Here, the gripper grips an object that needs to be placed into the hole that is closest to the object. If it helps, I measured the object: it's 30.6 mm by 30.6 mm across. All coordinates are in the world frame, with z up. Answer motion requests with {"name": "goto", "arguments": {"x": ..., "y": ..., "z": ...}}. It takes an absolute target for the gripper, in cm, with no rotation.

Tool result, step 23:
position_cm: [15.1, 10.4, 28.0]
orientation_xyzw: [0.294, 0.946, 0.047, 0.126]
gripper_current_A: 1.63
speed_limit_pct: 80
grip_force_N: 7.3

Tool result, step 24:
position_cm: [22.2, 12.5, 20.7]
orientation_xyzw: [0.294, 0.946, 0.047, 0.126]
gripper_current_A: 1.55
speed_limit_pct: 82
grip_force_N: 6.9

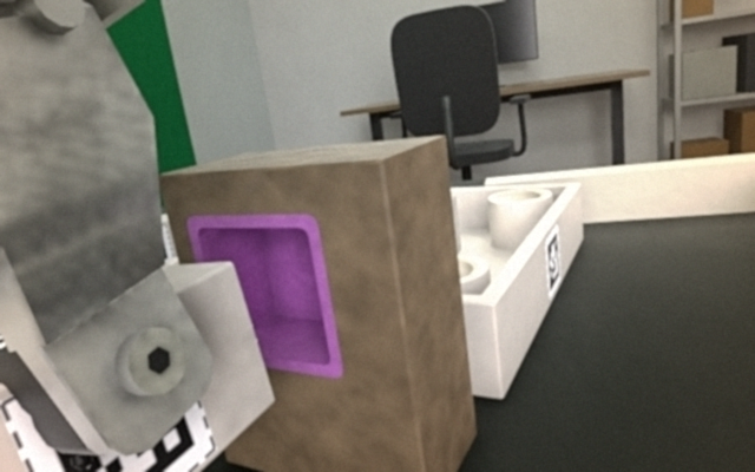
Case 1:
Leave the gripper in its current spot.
{"name": "goto", "arguments": {"x": 22.2, "y": 12.5, "z": 20.7}}
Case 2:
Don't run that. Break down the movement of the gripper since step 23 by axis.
[7.1, 2.1, -7.3]
